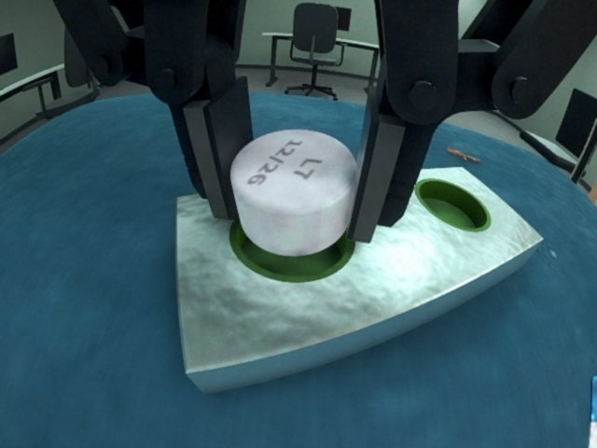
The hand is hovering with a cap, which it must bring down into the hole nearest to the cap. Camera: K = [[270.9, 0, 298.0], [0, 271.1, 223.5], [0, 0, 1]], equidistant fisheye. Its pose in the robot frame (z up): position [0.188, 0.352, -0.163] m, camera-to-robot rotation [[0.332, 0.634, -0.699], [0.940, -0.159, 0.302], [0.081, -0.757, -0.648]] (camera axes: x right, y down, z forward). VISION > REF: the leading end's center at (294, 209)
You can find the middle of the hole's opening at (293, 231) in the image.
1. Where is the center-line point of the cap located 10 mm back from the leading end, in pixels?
(293, 184)

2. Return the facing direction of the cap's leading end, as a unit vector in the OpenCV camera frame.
[0.02, 0.61, 0.79]

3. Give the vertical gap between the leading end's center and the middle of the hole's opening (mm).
8.5

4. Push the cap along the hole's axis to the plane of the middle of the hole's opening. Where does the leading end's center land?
(292, 230)

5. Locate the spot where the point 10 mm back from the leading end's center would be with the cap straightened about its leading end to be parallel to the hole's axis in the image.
(297, 179)

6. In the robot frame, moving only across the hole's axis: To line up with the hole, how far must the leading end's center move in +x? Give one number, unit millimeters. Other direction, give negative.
0.4

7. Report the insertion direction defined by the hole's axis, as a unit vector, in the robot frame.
[0.00, 0.00, -1.00]

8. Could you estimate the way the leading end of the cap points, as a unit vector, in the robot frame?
[-0.16, 0.16, -0.97]

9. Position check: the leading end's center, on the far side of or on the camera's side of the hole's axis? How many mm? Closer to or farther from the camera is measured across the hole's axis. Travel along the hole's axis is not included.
0.4 mm to the far side

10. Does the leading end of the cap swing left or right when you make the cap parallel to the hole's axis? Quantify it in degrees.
5.3° left

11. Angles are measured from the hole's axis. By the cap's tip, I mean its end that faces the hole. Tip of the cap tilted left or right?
Right

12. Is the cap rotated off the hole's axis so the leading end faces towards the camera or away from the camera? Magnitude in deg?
12.0° away

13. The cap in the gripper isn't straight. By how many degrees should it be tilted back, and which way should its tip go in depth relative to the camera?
12.0°, tip toward the camera
